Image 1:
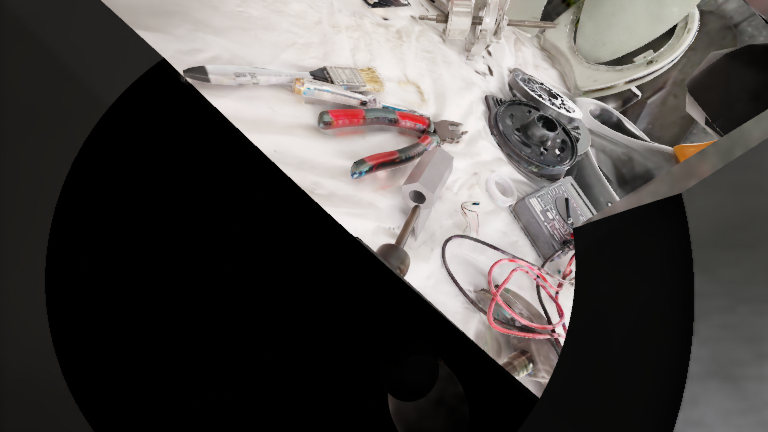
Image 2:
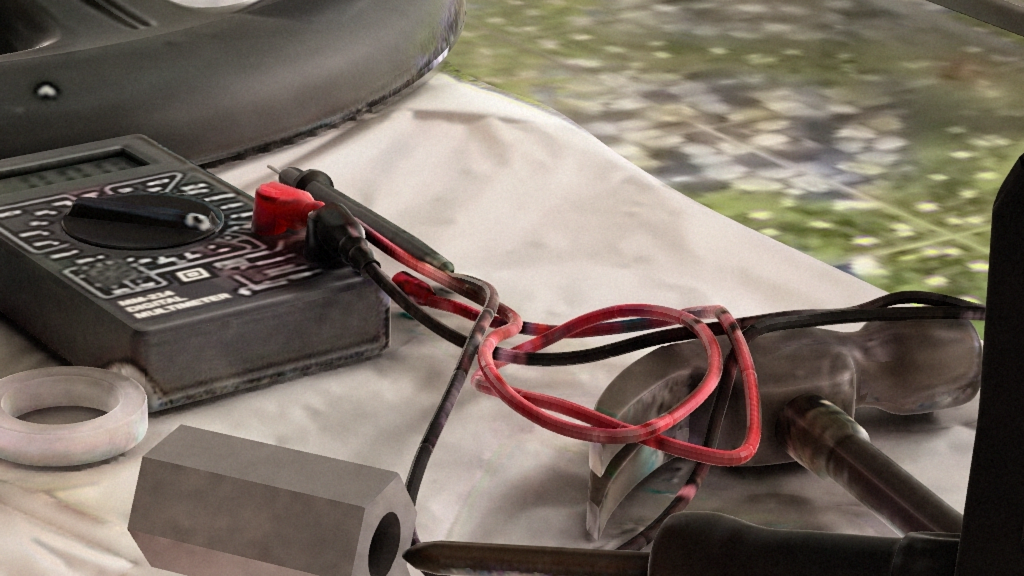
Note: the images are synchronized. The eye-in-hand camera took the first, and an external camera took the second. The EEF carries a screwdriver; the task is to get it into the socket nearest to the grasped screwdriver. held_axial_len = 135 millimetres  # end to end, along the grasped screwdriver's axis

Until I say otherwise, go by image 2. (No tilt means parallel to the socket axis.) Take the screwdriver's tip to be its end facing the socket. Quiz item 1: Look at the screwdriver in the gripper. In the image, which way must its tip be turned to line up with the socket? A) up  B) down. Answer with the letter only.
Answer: A

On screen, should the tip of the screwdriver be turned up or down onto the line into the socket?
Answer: up

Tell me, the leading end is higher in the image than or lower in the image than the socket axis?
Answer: Lower

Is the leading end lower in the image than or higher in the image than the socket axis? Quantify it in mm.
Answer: 0.7 mm lower

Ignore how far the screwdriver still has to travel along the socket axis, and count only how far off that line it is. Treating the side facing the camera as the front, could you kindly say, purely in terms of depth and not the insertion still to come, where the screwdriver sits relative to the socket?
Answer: Behind it

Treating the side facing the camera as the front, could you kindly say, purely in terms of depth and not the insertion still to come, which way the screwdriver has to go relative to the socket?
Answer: Toward the front

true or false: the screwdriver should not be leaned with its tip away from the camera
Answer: true

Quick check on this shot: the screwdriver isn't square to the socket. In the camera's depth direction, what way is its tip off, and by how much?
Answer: Away from the camera, 5°
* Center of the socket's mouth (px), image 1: (417, 197)
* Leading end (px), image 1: (418, 205)
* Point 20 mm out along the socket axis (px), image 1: (405, 216)
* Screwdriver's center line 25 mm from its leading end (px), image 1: (407, 227)
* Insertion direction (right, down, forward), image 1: [0.44, -0.66, 0.60]
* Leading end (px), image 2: (403, 554)
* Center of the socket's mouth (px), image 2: (384, 546)
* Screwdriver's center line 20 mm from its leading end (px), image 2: (504, 562)
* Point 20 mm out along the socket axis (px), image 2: (487, 570)
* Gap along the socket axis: 1.6 mm
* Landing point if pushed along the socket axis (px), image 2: (396, 553)
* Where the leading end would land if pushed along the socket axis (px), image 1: (419, 203)

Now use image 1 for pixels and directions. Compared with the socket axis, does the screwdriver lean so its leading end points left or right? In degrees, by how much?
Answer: 1° left

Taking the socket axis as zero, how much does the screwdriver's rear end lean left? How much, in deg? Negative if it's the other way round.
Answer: -1
